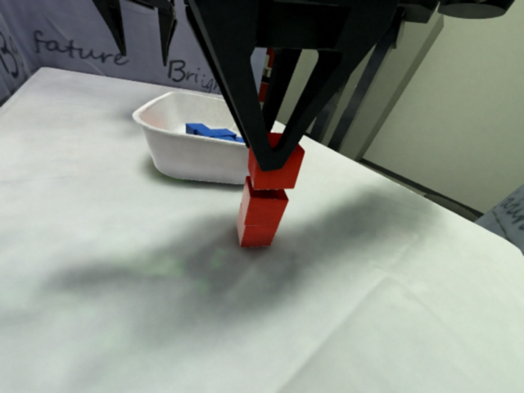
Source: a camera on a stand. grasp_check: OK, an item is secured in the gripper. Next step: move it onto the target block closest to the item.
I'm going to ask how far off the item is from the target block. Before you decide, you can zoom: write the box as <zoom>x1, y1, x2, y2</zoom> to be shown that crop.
<zoom>230, 110, 330, 210</zoom>
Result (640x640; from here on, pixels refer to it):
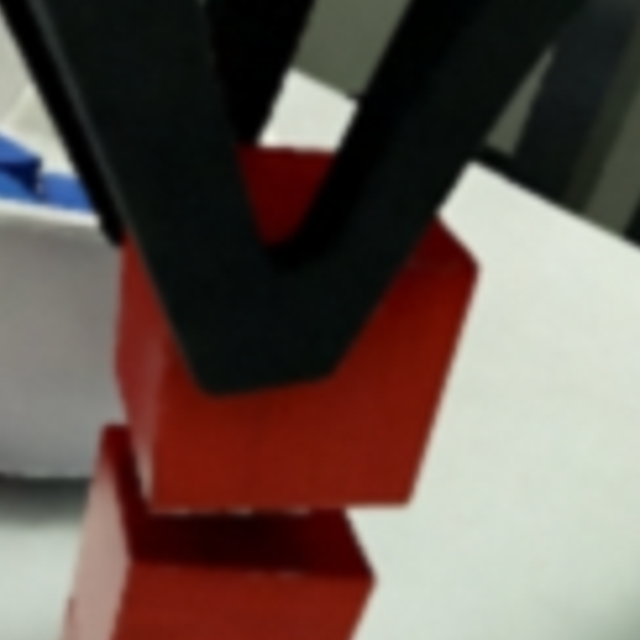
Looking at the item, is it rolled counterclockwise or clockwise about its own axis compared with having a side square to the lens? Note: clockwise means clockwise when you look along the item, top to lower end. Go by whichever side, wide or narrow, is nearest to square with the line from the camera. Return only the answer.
Counterclockwise
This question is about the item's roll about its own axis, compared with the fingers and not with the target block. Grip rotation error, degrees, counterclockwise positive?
-8°
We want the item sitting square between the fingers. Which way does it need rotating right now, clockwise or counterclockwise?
It needs rotating counterclockwise, by 8°.
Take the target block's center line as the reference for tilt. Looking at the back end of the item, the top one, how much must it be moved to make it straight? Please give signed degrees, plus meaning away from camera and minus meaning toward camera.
+4°
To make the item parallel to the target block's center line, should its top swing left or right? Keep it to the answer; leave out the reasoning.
Right
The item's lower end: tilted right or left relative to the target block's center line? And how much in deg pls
Right, 6°
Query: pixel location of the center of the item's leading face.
[253, 437]
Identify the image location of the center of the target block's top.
[235, 494]
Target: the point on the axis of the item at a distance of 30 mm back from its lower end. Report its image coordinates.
[294, 204]
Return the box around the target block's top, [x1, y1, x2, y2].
[102, 418, 383, 579]
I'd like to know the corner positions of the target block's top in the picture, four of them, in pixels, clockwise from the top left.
[102, 418], [317, 441], [383, 579], [130, 561]
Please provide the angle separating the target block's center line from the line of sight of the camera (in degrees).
58°
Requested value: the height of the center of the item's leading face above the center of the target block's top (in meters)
0.0090 m
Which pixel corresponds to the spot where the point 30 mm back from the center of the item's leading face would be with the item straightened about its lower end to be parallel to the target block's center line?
[322, 203]
